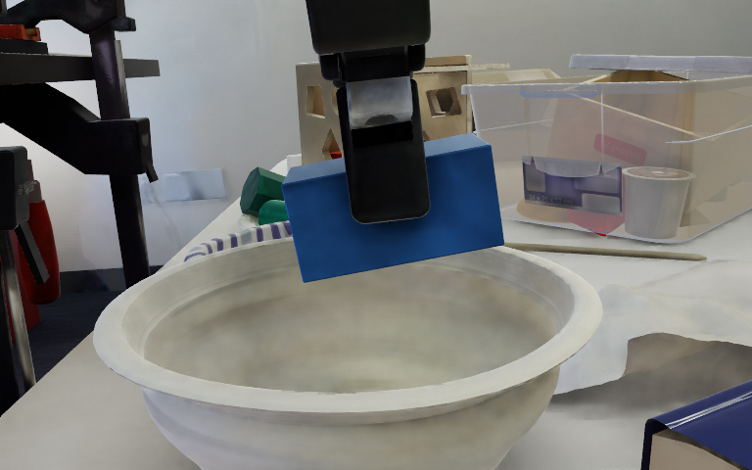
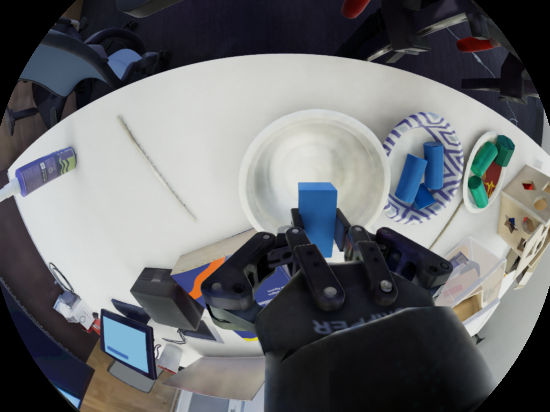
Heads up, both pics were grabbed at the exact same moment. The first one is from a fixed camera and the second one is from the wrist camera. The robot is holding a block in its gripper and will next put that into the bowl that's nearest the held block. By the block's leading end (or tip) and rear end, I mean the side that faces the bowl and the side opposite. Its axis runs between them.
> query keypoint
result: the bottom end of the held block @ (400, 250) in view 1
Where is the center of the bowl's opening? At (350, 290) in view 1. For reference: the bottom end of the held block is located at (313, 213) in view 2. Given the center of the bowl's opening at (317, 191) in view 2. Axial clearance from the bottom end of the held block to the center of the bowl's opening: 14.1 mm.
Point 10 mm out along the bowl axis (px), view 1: (348, 261)
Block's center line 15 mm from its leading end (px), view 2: (315, 219)
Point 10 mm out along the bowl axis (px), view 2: (319, 195)
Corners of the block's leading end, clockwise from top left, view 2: (298, 182), (330, 182), (326, 241), (297, 241)
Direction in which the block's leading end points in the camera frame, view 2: [0.09, -0.32, 0.94]
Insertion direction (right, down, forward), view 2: [0.06, -0.45, 0.89]
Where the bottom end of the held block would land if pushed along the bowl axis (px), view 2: (312, 206)
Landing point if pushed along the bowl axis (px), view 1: (401, 293)

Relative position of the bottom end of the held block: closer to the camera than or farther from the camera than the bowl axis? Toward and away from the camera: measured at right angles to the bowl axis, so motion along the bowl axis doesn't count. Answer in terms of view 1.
Closer

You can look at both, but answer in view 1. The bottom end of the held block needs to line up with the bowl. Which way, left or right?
Left

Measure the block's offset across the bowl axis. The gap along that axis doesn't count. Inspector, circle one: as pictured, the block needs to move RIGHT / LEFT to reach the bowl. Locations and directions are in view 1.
Left

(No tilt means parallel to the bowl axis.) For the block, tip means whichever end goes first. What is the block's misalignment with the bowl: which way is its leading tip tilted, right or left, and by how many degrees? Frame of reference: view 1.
Right, 8 degrees

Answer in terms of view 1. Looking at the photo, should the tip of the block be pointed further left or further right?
It should be pointed further left.

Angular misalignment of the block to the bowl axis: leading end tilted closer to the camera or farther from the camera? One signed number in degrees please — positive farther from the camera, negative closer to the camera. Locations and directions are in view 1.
+2

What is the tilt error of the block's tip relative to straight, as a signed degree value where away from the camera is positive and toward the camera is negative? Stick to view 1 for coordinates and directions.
+2°

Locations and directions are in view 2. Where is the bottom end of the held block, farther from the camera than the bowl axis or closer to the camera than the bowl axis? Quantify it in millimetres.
14.1 mm farther

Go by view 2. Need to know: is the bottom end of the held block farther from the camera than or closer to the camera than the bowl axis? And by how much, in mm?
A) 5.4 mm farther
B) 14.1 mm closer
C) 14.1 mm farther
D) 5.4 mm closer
C

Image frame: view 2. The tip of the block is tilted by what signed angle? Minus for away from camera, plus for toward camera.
-8°

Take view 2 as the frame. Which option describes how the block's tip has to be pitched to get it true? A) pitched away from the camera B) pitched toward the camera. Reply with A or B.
B
